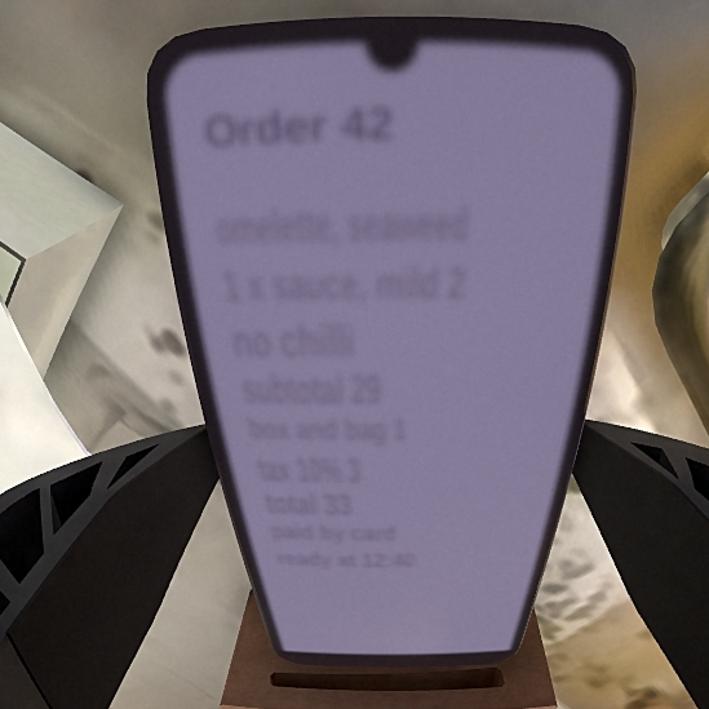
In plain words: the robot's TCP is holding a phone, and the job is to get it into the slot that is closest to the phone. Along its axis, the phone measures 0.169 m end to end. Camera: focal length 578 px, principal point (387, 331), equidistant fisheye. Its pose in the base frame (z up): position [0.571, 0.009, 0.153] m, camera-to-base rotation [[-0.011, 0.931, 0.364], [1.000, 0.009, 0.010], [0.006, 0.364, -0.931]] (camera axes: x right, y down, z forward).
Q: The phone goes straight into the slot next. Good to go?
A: No. Swing the phone's tail end 9° away from the viewer, pivoting on its leading end. Move the phone 3.0 mm to the left. Then guide it straight in.

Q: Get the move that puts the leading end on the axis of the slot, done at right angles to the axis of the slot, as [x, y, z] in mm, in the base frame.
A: [0.1, -3.0, -0.5]

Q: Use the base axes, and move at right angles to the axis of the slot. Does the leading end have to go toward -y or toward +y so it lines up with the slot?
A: -y

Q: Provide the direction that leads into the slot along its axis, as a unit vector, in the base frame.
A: [1.00, 0.02, 0.00]
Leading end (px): (395, 660)
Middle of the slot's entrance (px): (386, 680)
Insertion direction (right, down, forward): [0.01, 0.93, 0.36]
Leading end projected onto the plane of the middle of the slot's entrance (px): (395, 681)
